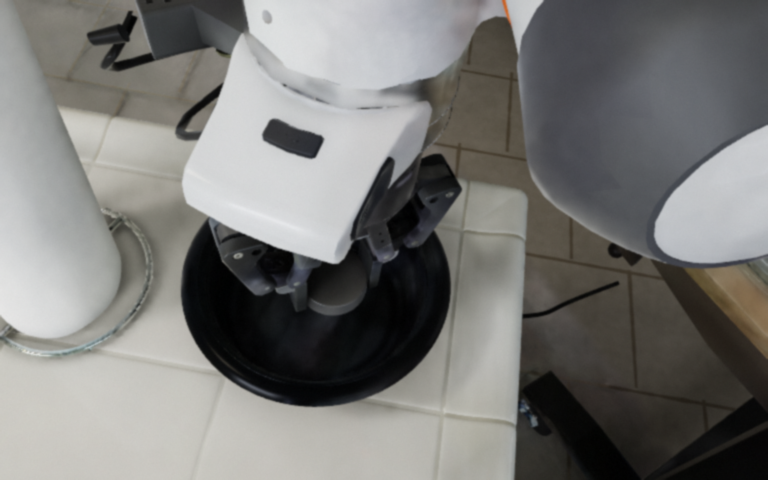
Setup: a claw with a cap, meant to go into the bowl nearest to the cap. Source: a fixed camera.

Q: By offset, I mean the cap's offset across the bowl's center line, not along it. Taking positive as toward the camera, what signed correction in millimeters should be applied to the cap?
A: -11.4 mm
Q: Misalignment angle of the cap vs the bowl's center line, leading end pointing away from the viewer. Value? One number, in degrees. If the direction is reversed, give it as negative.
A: 0
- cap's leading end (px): (332, 284)
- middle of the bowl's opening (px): (317, 271)
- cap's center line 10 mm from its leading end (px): (332, 277)
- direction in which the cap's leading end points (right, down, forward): [-0.10, 0.52, 0.85]
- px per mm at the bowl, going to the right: 1.5
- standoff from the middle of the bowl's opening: 2.9 mm
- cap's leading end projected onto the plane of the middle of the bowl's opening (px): (332, 286)
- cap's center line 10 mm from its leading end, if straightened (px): (332, 277)
